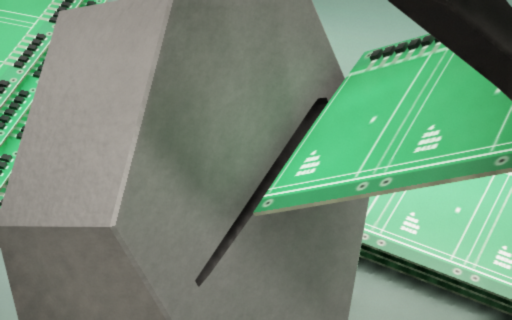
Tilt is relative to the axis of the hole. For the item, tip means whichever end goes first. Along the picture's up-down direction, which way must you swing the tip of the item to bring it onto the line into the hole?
Upward
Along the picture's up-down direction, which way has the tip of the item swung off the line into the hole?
Downward
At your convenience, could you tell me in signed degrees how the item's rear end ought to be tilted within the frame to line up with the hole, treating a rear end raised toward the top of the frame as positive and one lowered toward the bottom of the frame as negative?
-7°
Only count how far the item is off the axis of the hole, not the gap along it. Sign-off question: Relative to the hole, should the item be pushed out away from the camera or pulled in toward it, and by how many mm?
In toward the camera, 16 mm
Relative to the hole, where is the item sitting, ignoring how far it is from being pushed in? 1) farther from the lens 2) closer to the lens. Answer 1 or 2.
1
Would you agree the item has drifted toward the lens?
No
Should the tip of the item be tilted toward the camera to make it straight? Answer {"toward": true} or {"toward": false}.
{"toward": true}
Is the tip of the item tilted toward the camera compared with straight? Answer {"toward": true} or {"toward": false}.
{"toward": false}
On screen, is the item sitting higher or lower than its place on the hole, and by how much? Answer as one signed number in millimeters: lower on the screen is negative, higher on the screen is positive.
+16 mm
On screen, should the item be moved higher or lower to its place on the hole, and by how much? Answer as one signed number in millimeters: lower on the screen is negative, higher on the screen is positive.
-16 mm
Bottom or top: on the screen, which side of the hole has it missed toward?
top
